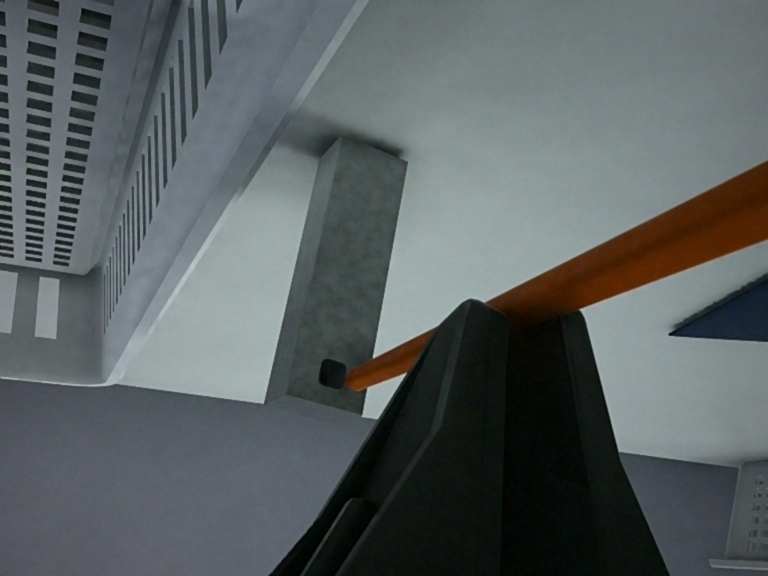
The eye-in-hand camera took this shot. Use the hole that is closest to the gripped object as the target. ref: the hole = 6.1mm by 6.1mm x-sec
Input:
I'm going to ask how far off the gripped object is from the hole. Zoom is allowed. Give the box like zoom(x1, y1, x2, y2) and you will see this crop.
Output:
zoom(320, 330, 440, 450)
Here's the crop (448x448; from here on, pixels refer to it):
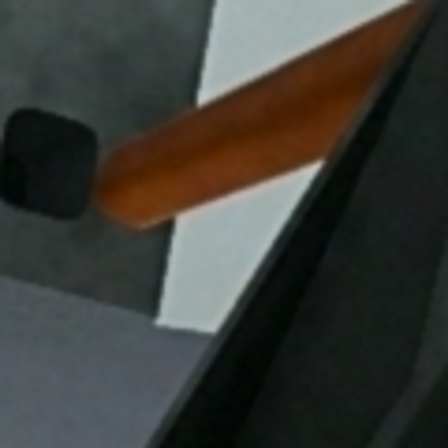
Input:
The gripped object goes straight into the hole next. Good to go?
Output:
Not yet. Turn the gripped object 14° counterclockwise, as seen from its back end. Move the gripped object 3 mm toward the top of the picture and 2 mm to the near side. Then slide it straight in.
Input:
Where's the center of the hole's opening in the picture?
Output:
(47, 163)
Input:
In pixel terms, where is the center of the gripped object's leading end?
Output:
(125, 189)
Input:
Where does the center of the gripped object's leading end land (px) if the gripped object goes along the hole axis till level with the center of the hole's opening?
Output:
(96, 201)
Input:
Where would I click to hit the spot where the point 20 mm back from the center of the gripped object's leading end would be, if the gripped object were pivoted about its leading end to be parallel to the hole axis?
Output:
(280, 128)
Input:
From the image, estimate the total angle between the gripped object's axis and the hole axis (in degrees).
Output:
1°
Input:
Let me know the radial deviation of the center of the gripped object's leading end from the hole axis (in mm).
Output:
4 mm
